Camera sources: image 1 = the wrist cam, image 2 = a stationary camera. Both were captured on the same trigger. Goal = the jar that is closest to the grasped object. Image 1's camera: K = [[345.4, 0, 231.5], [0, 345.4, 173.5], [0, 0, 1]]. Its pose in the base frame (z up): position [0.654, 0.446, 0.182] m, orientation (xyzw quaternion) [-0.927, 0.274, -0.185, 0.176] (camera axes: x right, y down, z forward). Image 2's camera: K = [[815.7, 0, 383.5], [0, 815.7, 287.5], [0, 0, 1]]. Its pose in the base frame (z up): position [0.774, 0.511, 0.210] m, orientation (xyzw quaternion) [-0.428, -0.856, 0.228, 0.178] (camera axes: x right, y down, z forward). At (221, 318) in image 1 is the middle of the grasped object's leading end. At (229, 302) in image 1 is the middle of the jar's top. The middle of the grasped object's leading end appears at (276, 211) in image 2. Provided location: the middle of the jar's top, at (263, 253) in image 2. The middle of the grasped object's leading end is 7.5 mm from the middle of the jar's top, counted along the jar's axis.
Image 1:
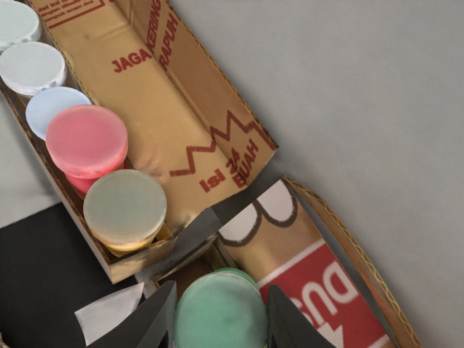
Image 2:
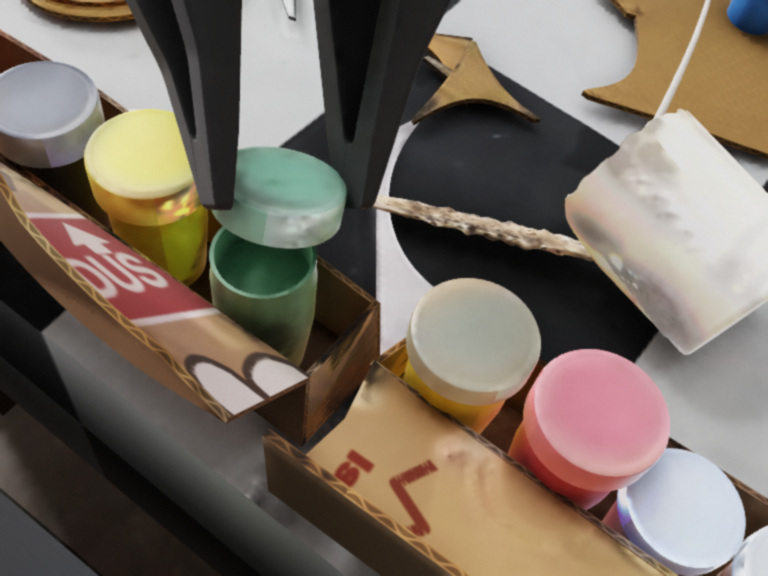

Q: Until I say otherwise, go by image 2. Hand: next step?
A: Swing the grasped object's tail end 8.4 degrees to the left and 19.5 degrees nearer to the camera, pivoting on its leading end. Move the grasped object 3.1 mm to the left and 6.9 mm nearer to the camera. Then push it straight on.
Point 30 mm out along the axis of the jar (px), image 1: (254, 291)
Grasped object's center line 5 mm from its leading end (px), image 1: (221, 322)
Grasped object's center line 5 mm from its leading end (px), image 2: (279, 192)
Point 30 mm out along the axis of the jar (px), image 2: (261, 169)
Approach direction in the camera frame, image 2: [-0.11, 0.54, 0.83]
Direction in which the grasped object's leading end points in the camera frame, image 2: [-0.22, 0.78, 0.58]
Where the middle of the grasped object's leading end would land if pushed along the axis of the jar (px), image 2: (276, 230)
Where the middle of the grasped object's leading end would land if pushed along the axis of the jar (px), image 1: (216, 319)
